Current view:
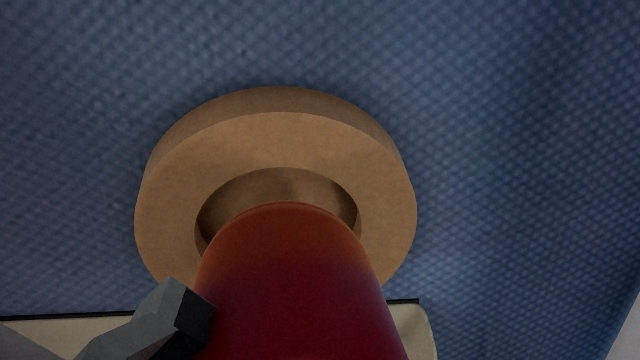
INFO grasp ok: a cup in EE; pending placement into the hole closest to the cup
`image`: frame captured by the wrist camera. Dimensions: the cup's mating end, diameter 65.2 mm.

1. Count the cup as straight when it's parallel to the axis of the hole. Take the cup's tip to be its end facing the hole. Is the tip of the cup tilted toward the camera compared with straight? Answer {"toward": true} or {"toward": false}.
{"toward": false}
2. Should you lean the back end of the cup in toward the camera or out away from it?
away
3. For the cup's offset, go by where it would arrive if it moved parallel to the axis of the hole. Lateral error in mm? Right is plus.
1.1 mm
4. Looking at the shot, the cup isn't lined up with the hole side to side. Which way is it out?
Right
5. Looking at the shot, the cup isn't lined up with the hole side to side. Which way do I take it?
Left
